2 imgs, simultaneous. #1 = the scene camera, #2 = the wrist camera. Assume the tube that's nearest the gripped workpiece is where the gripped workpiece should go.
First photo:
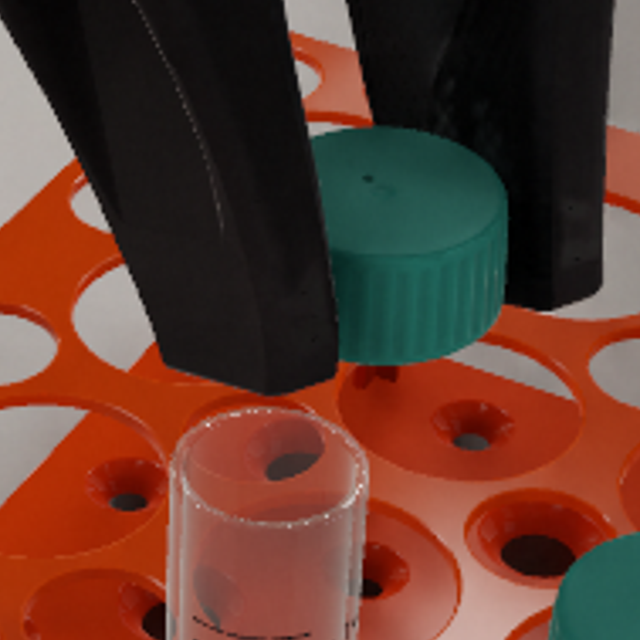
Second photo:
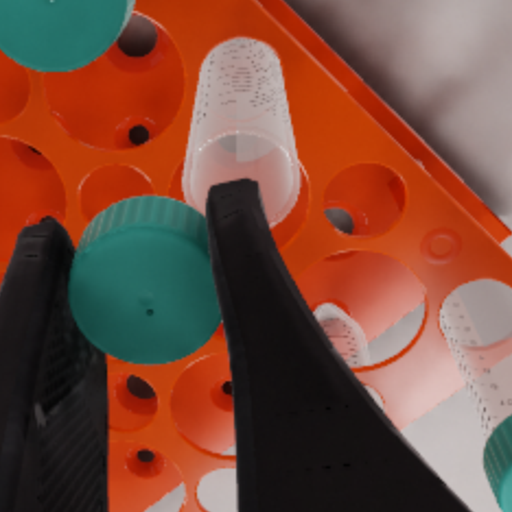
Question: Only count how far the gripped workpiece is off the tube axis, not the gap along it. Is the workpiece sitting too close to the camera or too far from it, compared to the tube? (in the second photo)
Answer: Too far
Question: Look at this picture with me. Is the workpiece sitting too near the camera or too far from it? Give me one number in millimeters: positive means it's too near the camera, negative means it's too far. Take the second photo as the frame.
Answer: -10.3 mm
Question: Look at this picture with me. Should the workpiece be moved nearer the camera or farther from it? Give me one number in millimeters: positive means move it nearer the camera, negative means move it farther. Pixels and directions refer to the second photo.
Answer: +10.3 mm
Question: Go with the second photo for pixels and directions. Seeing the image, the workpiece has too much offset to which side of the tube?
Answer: The left
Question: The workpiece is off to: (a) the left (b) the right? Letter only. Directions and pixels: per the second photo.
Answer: a
